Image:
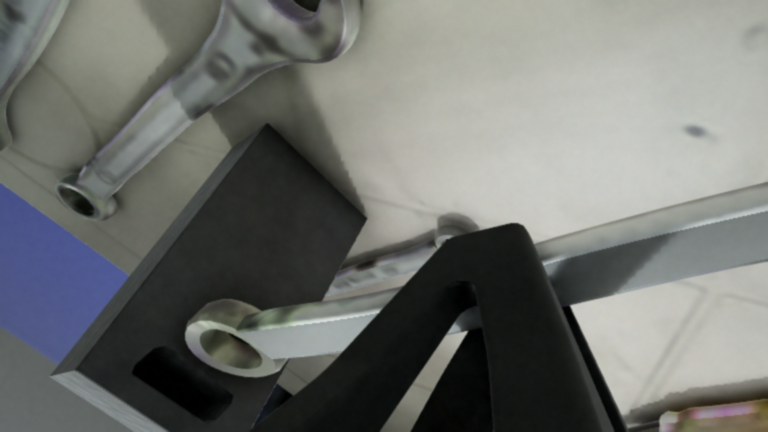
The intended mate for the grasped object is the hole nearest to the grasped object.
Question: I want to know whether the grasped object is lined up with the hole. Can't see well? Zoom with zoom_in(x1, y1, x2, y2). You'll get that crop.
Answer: zoom_in(30, 72, 390, 432)
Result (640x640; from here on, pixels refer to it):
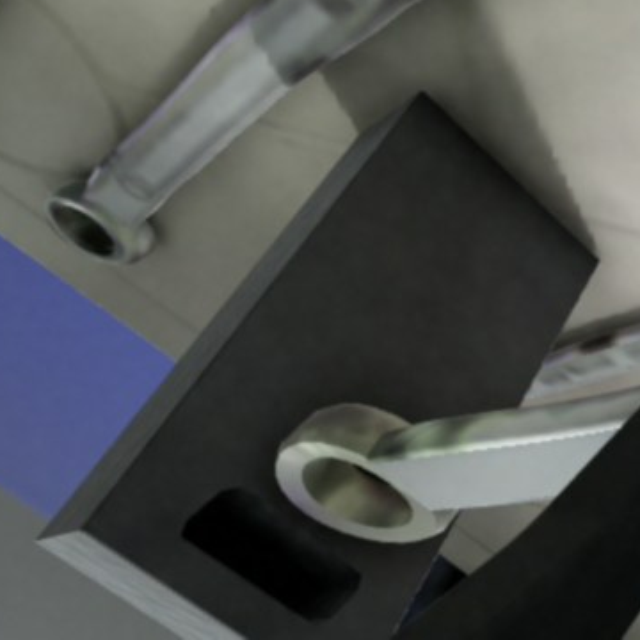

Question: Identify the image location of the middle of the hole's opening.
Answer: (277, 554)

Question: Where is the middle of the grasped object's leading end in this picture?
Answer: (307, 486)

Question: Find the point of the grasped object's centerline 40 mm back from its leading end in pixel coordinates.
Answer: (547, 433)

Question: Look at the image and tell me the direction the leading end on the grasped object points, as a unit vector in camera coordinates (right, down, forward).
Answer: [-0.83, 0.25, 0.49]

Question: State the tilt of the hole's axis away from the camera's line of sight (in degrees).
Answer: 23.2 degrees

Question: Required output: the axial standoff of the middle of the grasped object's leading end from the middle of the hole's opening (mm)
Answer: 7 mm

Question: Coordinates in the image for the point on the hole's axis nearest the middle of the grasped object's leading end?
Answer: (300, 551)

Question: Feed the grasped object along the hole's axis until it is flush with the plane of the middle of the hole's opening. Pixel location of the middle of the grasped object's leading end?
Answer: (285, 491)

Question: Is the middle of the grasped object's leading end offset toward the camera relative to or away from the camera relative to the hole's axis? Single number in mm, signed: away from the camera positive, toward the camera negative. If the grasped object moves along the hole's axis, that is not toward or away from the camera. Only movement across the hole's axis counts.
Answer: +2

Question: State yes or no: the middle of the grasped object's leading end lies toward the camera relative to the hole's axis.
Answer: No

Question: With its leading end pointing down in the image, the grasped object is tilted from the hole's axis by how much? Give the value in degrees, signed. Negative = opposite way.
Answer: +0.9

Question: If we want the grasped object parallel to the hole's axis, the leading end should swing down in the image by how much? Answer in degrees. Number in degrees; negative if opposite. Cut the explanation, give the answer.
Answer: -0.9

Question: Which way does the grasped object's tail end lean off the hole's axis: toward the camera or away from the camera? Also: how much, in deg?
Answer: Away, 17.5 degrees

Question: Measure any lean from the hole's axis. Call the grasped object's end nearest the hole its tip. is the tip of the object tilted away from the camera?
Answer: no

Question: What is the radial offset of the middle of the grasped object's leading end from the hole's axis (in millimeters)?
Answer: 8 mm
